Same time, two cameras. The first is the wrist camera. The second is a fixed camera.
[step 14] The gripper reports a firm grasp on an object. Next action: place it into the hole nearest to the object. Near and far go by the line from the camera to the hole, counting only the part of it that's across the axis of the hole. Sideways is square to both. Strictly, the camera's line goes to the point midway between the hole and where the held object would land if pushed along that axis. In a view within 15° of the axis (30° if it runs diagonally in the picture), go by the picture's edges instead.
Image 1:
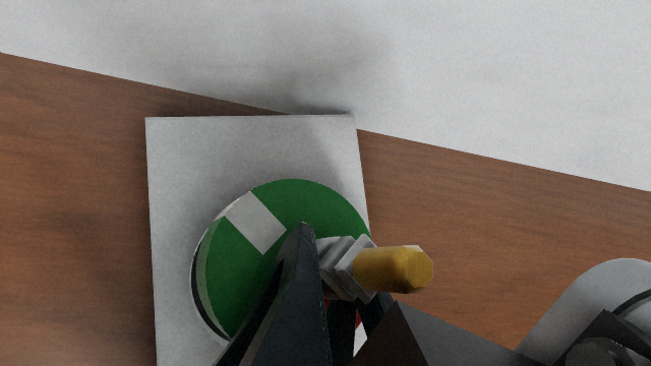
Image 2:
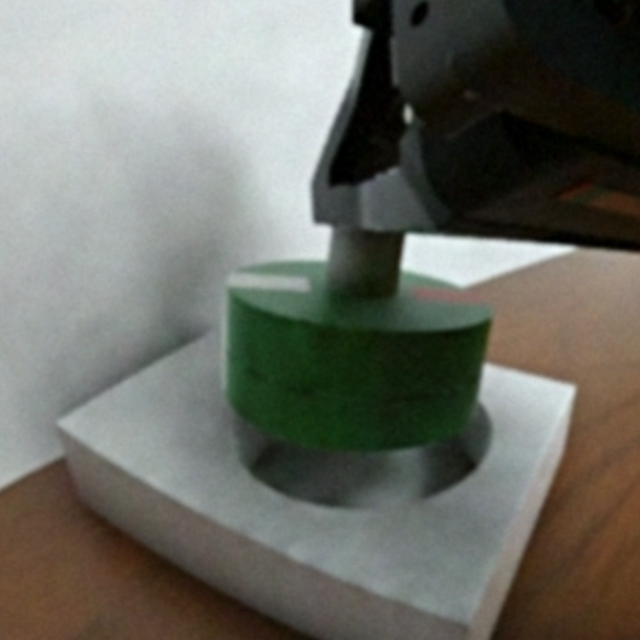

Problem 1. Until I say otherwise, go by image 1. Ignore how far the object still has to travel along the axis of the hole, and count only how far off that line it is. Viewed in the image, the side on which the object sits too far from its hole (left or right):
Right
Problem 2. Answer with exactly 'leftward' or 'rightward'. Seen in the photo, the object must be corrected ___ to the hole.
leftward
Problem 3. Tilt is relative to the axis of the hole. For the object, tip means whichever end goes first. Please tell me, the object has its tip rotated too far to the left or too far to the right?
Too far to the left.
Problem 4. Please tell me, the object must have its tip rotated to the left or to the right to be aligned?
To the right.
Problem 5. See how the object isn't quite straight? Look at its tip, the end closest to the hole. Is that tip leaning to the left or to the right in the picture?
Left
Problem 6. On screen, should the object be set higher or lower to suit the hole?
lower
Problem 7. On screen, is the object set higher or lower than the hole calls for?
higher
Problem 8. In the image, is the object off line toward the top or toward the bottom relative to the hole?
Toward the top
